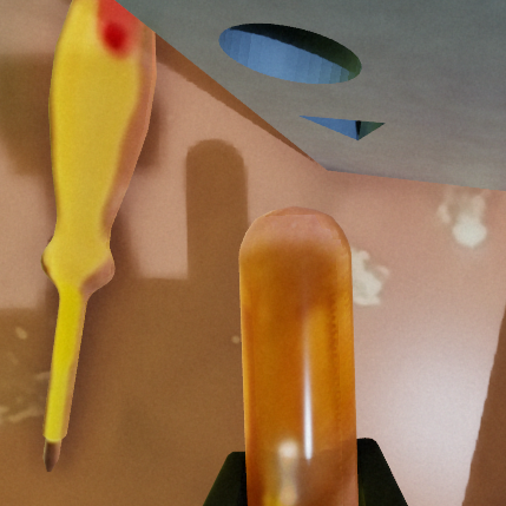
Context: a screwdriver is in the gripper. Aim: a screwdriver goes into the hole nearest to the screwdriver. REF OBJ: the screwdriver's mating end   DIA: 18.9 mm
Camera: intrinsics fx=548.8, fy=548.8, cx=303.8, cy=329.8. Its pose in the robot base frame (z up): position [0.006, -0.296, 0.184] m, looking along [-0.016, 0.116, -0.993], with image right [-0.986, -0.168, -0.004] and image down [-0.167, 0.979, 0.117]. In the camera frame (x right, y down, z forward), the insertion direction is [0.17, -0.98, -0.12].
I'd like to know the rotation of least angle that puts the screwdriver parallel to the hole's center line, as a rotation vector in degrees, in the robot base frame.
[0, 0, -11]

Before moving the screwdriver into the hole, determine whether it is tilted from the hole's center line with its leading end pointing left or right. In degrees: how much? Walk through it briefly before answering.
Leading end at (293, 206)
30 mm back along its center line: (299, 383)
If it were straight, that would be at (264, 381)
The difference has a component of 34.5 px right
At about 5.8 px/mm, that's 34.5 / 5.8 = 5.9 mm
Its back end leans asin(5.9 / 30) = 11° that way, so its leading end points left
Answer: Left, 11°

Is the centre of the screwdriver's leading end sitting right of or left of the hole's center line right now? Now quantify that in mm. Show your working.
Leading end at (293, 206), hole at (290, 57)
Gap along the axis ≈ 22.1 mm
Pushed straight in, it lands at (316, 68)
Its miss has a component of 27.1 px right
Scale that way ≈ 6.34 px/mm
Offset = 27.1 / 6.34 = 4.3 mm
Answer: Right, 4.3 mm

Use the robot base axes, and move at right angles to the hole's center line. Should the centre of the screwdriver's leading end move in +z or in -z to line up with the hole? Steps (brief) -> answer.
Move right ≈ -4.3 mm, along [-1.00, 0.00, -0.06]
Move away from the camera ≈ -2.6 mm, along [0.06, 0.00, -1.00]
z: -4.3 × -0.06 + -2.6 × -1.0 = 2.9 mm
Answer: +z

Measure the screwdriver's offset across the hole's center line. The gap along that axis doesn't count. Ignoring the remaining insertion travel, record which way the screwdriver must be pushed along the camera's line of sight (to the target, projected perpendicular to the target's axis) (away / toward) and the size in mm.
Toward, 2.6 mm

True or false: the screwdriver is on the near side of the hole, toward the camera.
False

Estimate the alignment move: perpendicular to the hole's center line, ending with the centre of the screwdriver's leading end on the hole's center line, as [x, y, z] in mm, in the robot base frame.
[4.1, 0.0, 2.9]

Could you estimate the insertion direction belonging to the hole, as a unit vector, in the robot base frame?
[0.00, -1.00, 0.00]
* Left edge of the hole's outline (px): (218, 42)
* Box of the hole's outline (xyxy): [219, 23, 361, 83]
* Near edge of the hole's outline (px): (293, 27)
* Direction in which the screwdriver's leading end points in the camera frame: [-0.03, -0.99, -0.12]
